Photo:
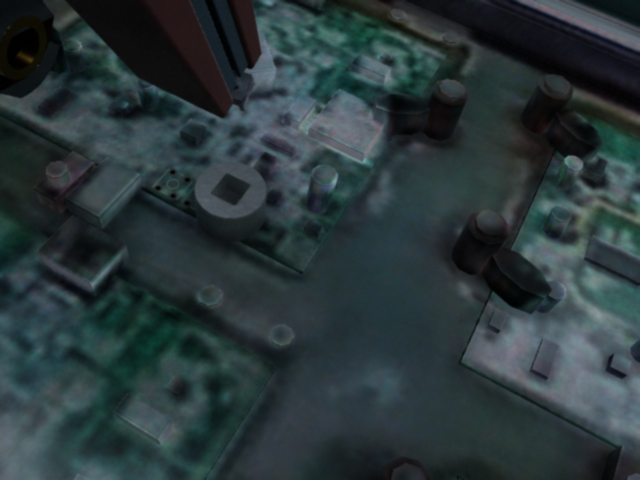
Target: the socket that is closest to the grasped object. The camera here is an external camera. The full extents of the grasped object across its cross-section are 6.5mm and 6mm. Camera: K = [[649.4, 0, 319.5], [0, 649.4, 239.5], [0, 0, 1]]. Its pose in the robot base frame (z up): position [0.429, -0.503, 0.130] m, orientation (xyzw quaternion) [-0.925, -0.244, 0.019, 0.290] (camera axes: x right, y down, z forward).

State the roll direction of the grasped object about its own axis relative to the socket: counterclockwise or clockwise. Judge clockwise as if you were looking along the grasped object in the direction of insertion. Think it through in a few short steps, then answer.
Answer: Across its bottom, its midline runs from [232, 107] to [243, 80]
Matched to the socket, that would run from [230, 107] to [245, 81]
So it's rolled about 8° counterclockwise
Final answer: counterclockwise
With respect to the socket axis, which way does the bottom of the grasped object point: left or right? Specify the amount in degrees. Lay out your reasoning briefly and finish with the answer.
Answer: Bottom at [238, 94]
10 mm back along its center line: [227, 71]
If it were straight, that would be at [238, 57]
The difference has a component of 11.0 px left
At about 5.12 px/mm, that's 11.0 / 5.12 = 2.1 mm
Its top leans asin(2.1 / 10) = 12° that way, so its bottom points right
Final answer: 12° right
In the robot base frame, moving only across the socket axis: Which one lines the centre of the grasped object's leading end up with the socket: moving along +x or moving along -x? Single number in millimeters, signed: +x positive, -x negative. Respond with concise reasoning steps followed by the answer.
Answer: Move right ≈ -1.8 mm, along [0.85, 0.53, 0.00]
Move farther from the camera ≈ -6.2 mm, along [-0.53, 0.85, 0.00]
x: -1.8 × 0.85 + -6.2 × -0.53 = 1.8 mm
Final answer: +1.8
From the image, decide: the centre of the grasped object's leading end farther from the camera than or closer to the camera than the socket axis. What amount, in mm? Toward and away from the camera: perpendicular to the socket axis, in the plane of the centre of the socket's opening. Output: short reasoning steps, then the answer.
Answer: Bottom at [238, 94], socket at [230, 189]
Gap along the axis ≈ 24.8 mm
Pushed straight in, it lands at [238, 169]
Its miss has a component of 20.2 px farther from the camera
Scale that way ≈ 3.28 px/mm
Offset = 20.2 / 3.28 = 6.2 mm
Final answer: 6.2 mm farther
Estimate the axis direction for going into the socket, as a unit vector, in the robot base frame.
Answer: [0.00, 0.00, -1.00]
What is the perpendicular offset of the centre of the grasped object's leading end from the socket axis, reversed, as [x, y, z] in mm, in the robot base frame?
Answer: [1.8, -6.2, 0.0]
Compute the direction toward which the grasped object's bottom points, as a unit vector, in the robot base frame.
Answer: [0.00, 0.40, -0.92]
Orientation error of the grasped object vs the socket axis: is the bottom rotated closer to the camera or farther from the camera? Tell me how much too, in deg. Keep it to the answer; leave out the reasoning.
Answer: 20° farther
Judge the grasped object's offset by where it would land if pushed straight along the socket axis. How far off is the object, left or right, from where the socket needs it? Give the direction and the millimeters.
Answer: 1.8 mm right
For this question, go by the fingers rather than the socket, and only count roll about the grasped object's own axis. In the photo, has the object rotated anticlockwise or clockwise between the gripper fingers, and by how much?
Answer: It has rotated 8° anticlockwise between the fingers.
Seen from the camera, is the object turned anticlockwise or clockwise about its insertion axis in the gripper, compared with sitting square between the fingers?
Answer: Anticlockwise
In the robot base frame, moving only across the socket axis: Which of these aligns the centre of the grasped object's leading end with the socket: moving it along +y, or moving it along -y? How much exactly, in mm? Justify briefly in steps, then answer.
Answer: Move right ≈ -1.8 mm, along [0.85, 0.53, 0.00]
Move farther from the camera ≈ -6.2 mm, along [-0.53, 0.85, 0.00]
y: -1.8 × 0.53 + -6.2 × 0.85 = -6.2 mm
Final answer: 6.2 mm -y
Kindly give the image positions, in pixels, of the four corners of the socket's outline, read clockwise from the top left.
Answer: [226, 172], [251, 184], [234, 206], [209, 193]
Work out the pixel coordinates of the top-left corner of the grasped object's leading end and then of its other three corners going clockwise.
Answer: [232, 77], [255, 84], [244, 111], [221, 104]
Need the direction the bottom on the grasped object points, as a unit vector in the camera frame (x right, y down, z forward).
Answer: [0.09, 0.22, 0.97]
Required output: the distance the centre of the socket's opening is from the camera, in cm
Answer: 15.6 cm
